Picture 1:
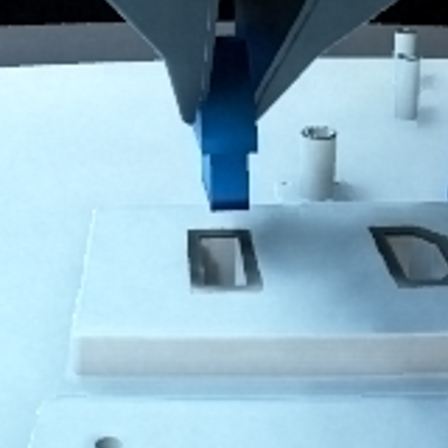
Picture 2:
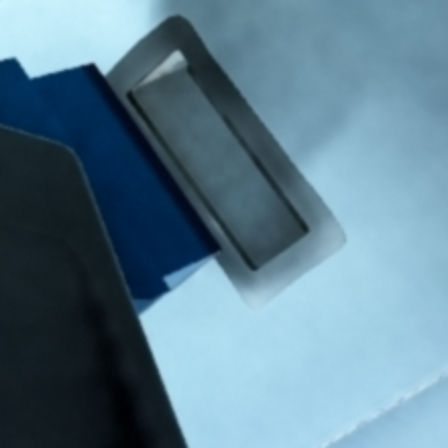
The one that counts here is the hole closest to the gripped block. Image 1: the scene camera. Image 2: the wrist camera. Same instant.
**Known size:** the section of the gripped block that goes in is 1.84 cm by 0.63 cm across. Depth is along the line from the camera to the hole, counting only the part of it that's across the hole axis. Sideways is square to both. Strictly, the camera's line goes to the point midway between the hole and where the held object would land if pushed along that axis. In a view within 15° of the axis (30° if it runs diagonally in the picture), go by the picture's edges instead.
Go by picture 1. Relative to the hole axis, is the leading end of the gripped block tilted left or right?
right
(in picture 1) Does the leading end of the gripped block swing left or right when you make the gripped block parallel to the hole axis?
left
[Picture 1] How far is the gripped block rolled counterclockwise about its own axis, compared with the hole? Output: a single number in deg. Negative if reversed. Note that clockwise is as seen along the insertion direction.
2.4
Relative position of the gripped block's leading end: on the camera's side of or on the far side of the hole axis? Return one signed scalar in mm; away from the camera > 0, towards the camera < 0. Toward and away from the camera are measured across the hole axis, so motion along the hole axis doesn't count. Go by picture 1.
2
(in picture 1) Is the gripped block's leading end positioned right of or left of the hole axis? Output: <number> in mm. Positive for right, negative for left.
0
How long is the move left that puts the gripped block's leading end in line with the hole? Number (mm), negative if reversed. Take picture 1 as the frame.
0
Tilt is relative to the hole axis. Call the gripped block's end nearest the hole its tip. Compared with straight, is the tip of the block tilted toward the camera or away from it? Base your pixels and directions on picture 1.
The tip is tilted 4.9° toward the camera.
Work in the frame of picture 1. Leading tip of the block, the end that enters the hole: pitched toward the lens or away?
Toward the lens
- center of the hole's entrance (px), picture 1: x=222, y=258
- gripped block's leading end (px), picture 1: x=224, y=193
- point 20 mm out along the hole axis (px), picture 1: x=224, y=150
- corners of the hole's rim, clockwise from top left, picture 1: x=199, y=234, x=238, y=234, x=247, y=284, x=203, y=284
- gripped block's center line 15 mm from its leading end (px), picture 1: x=221, y=108
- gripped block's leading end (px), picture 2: x=133, y=175
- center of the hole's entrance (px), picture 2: x=214, y=160
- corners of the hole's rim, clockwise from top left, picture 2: x=123, y=93, x=177, y=46, x=312, y=231, x=252, y=274
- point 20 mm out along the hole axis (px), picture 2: x=86, y=230
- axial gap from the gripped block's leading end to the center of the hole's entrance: 11 mm
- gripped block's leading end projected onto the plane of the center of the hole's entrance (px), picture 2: x=202, y=139
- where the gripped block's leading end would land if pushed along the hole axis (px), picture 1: x=222, y=252
